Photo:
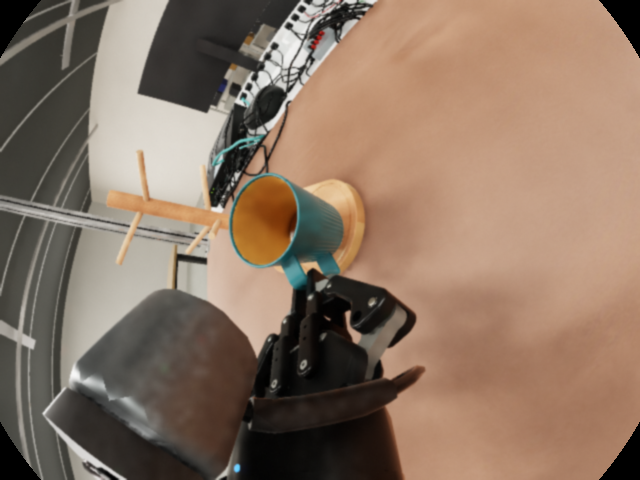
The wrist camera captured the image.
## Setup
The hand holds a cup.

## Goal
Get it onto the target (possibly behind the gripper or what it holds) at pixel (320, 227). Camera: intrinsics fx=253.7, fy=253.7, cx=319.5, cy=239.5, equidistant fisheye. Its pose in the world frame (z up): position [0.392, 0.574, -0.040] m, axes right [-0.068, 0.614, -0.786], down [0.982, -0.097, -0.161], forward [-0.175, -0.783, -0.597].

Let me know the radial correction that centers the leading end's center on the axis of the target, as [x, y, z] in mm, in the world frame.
[-13.4, -28.1, 0.0]
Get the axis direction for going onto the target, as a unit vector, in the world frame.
[0.00, 0.00, -1.00]
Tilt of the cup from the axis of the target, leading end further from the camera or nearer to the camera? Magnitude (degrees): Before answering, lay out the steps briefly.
If it were straight, the cup would be seen about 54° from end-on
It's seen about 31° from end-on
Its tail end leans 54 - 31 = 23° nearer to the camera, so its leading end points further from the camera
Answer: Further, 23°
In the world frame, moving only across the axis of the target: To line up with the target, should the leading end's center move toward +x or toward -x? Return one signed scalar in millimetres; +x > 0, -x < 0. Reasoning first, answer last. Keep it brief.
Move toward the bottom of the picture ≈ -5.4 mm, along [0.96, -0.27, 0.00]
Move further from the camera ≈ 30.6 mm, along [-0.27, -0.96, 0.00]
x: -5.4 × 0.96 + 30.6 × -0.27 = -13.4 mm
Answer: -13.4
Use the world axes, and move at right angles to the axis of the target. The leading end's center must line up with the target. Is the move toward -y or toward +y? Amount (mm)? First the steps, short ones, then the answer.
Move toward the bottom of the picture ≈ -5.4 mm, along [0.96, -0.27, 0.00]
Move further from the camera ≈ 30.6 mm, along [-0.27, -0.96, 0.00]
y: -5.4 × -0.27 + 30.6 × -0.96 = -27.9 mm
Answer: -y, 27.9 mm
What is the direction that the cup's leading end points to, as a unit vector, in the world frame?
[-0.11, -0.39, -0.91]
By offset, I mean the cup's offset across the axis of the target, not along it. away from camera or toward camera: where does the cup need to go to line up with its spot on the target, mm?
away from camera, 30.6 mm
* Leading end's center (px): [317, 231]
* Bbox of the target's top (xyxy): [295, 183, 353, 273]
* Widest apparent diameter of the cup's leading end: 59 px
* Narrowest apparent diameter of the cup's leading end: 51 px
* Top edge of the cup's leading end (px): [324, 202]
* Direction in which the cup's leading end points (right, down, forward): [0.49, 0.07, 0.87]
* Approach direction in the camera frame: [0.79, 0.16, 0.60]
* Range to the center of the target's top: 33.3 cm
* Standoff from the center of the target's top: 26.0 mm
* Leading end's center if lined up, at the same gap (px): [304, 223]
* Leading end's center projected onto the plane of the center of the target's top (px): [334, 235]
